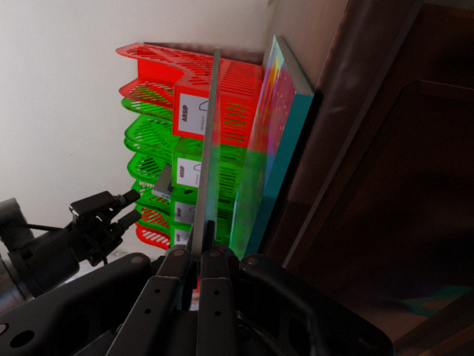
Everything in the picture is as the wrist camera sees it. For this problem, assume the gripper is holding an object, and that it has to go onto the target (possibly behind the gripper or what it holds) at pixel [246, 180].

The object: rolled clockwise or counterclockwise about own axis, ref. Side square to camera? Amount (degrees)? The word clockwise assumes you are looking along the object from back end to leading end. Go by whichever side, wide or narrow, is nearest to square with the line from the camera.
counterclockwise, 24 degrees
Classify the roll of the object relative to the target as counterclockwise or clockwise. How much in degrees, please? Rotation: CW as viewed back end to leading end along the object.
clockwise, 24 degrees
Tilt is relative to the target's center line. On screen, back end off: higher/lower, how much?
Lower, 8°
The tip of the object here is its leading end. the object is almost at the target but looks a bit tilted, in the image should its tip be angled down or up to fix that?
its tip should be angled down.
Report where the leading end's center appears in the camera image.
[215, 187]
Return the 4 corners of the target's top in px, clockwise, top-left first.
[274, 33], [296, 90], [217, 340], [234, 203]
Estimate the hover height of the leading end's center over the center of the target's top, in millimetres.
31 mm
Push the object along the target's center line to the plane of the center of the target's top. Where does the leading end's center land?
[245, 193]
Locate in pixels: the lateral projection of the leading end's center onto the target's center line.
[218, 175]
